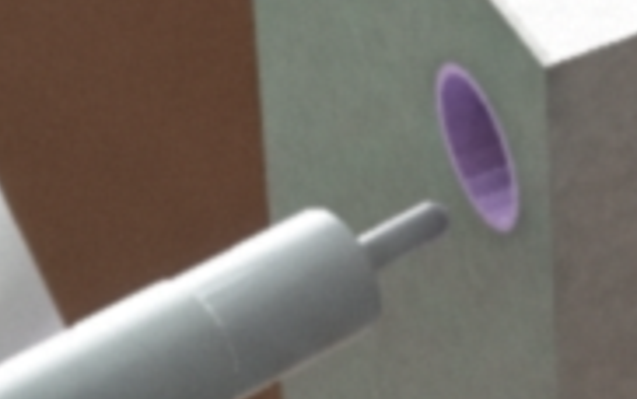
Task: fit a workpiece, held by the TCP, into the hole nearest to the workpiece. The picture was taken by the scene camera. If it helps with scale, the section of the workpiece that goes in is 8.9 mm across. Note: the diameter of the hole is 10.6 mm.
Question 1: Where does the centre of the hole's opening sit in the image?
(476, 147)
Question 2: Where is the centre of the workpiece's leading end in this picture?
(444, 214)
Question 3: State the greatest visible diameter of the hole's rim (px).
156
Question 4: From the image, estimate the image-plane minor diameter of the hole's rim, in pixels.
50
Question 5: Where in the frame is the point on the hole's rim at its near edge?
(500, 138)
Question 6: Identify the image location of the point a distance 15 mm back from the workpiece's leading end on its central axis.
(274, 304)
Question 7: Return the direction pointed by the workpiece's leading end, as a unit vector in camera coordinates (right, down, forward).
[0.72, -0.39, 0.57]
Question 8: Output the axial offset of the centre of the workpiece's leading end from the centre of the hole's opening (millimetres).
3.0
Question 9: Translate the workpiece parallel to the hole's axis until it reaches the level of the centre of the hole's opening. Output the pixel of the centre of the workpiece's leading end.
(484, 199)
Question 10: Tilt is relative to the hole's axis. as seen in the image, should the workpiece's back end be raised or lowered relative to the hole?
it should be raised.
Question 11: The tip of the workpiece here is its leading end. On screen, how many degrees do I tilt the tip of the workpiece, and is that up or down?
7°, down
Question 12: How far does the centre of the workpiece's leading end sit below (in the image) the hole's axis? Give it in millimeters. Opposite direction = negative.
3.5
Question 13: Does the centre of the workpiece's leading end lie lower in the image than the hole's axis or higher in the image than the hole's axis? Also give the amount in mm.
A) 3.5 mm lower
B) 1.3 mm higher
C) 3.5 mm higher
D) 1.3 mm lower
A
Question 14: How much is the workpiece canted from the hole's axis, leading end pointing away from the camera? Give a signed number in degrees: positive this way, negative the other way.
14
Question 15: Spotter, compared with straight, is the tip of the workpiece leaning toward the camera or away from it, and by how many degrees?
Away from the camera, 14°
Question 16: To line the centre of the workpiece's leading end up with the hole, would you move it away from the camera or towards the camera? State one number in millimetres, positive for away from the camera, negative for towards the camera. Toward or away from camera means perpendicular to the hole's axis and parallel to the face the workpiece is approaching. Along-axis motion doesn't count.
-2.2
